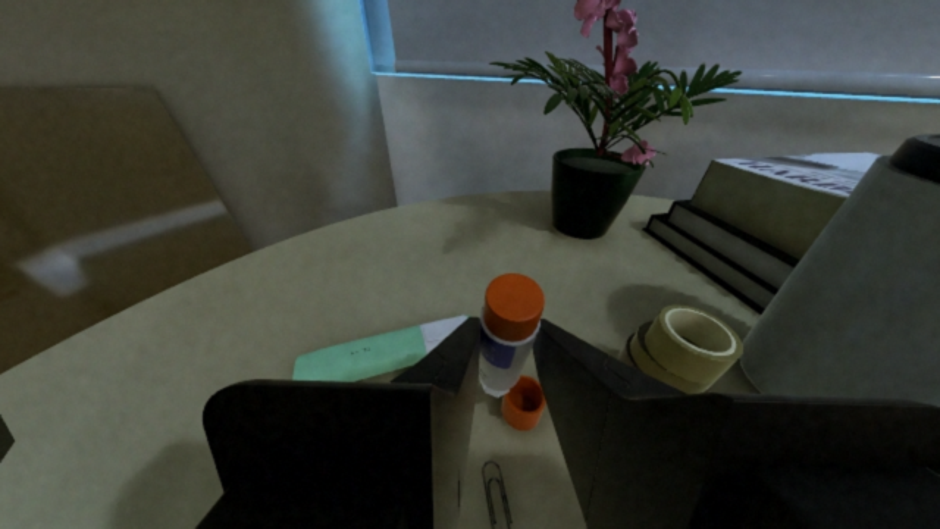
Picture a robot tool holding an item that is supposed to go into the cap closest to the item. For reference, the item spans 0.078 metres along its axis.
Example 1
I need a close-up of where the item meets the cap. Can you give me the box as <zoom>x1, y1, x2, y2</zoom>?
<zoom>390, 260, 580, 450</zoom>
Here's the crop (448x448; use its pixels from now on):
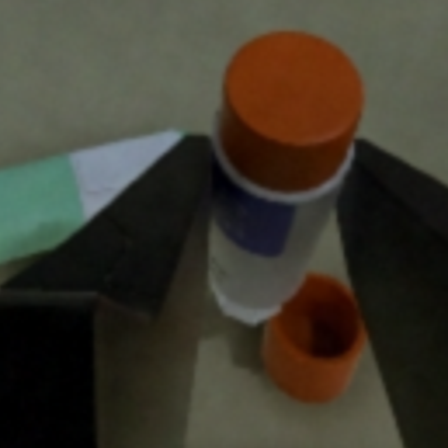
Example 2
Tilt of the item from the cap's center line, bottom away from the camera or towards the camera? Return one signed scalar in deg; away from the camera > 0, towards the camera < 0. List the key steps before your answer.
Bottom at [249, 283]
50 mm back along its center line: [272, 180]
If it were straight, that would be at [272, 125]
The difference has a component of 49.1 px towards the camera
At about 4.52 px/mm, that's 49.1 / 4.52 = 10.9 mm
Its top leans asin(10.9 / 50) = 13° that way, so its bottom points away from the camera
=> 13
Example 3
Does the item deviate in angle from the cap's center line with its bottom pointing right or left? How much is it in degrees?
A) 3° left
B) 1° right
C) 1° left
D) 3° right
A
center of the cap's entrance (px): [317, 316]
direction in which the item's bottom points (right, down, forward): [0.00, 0.65, 0.76]
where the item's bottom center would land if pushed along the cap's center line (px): [247, 298]
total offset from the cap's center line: 15.8 mm
